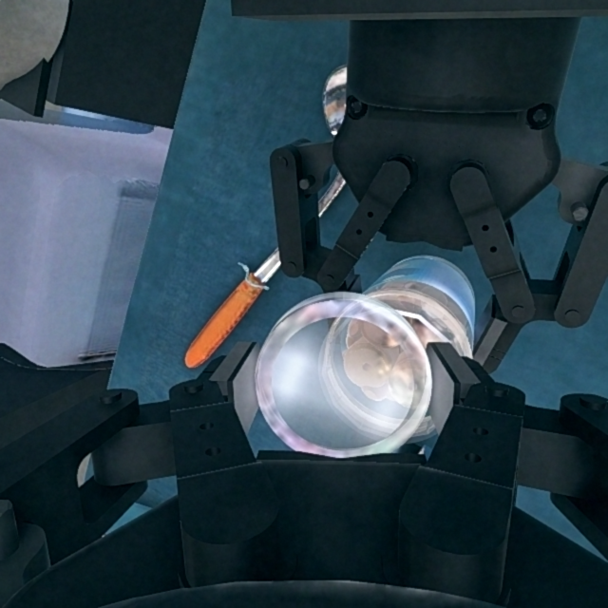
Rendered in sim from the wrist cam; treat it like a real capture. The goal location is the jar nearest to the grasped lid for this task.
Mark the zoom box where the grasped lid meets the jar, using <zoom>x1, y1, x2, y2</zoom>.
<zoom>200, 220, 560, 580</zoom>
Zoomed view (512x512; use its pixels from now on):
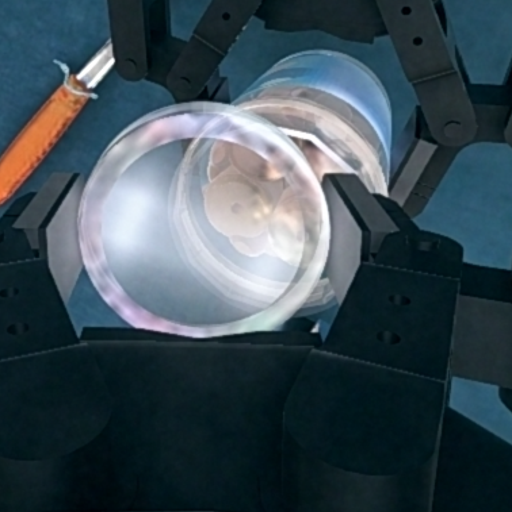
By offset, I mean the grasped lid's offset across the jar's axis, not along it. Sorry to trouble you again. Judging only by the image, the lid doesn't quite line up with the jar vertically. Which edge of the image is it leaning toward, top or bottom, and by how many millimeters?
Top, 3 mm
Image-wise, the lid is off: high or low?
High
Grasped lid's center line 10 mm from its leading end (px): (201,233)
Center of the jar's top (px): (264,220)
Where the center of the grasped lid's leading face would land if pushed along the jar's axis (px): (213,201)
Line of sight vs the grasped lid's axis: 20°
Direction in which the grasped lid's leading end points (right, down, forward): [0.10, -0.20, 0.97]
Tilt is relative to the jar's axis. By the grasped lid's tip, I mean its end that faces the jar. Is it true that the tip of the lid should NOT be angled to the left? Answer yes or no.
yes
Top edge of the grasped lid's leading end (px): (204,101)
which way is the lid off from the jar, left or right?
left
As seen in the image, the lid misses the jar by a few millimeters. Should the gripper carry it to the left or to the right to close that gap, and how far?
To the right, 13 mm
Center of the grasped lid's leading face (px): (201,217)
